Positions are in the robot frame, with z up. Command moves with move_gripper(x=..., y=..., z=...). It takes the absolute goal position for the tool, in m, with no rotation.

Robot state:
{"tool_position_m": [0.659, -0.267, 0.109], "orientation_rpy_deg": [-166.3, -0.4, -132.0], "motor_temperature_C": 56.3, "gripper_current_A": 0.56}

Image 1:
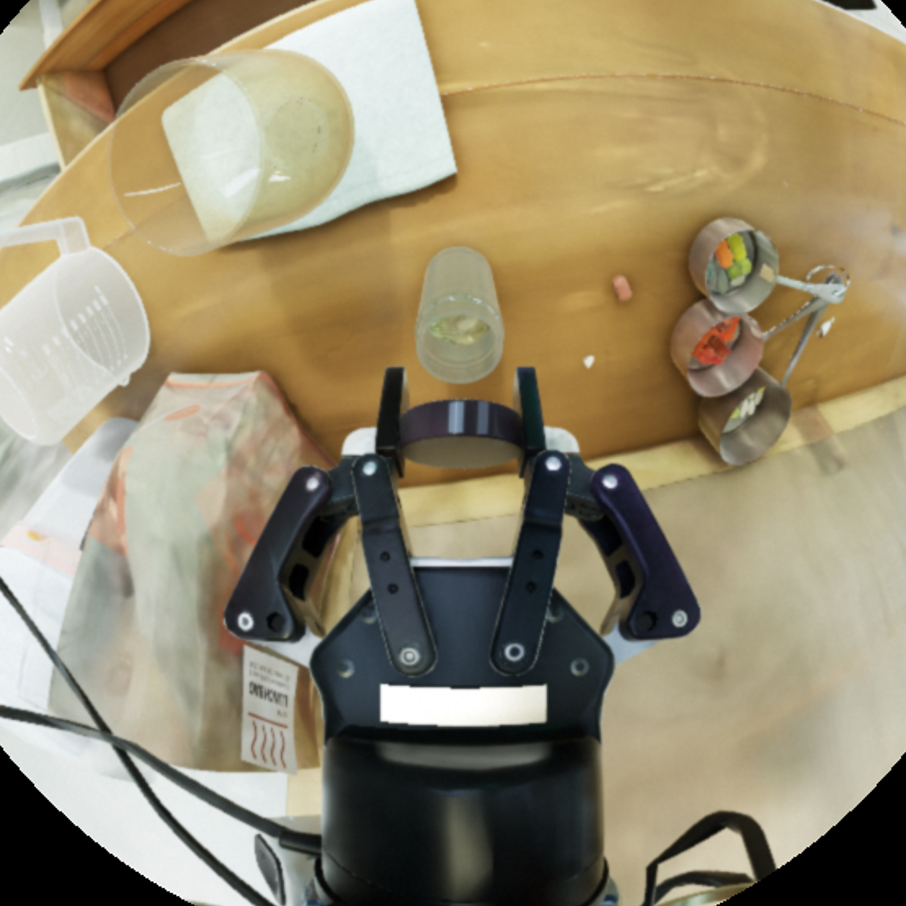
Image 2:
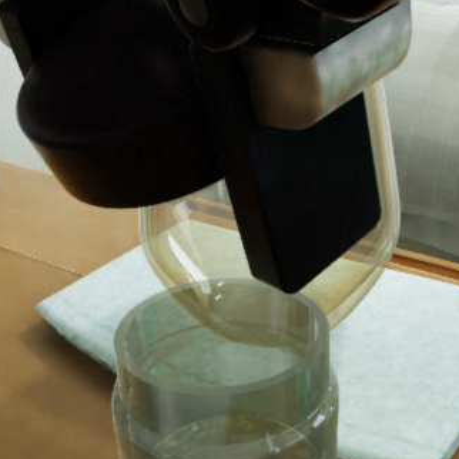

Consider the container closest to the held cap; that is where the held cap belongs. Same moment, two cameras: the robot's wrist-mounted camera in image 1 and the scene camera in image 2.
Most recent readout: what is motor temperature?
56.3 C
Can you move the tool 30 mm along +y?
move_gripper(x=0.659, y=-0.237, z=0.109)
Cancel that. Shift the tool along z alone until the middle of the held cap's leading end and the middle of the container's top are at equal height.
move_gripper(x=0.659, y=-0.267, z=0.066)
